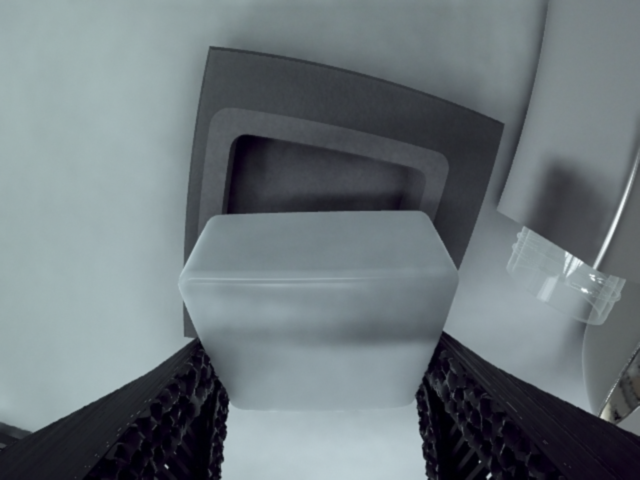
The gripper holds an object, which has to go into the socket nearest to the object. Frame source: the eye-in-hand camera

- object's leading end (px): (320, 297)
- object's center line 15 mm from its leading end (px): (320, 335)
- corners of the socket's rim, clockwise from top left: (232, 132), (429, 171), (378, 329), (213, 312)
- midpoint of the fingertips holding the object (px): (321, 338)
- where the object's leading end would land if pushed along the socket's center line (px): (316, 282)
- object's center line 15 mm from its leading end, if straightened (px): (327, 327)
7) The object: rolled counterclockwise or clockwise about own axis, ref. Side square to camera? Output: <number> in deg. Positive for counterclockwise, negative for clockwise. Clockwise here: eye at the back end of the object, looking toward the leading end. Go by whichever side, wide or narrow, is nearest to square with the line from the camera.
0.7
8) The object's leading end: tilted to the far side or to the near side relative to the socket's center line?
near side
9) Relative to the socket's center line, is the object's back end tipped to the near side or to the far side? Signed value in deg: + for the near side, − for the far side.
-9.8
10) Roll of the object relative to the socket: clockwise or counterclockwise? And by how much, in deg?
13.8° counterclockwise
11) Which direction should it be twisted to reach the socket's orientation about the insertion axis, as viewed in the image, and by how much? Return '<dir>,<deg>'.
clockwise,13.8
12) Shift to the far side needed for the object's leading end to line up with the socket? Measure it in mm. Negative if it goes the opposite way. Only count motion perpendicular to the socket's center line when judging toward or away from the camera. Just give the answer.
-12.8
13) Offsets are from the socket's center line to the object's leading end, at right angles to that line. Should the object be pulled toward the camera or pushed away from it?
pulled
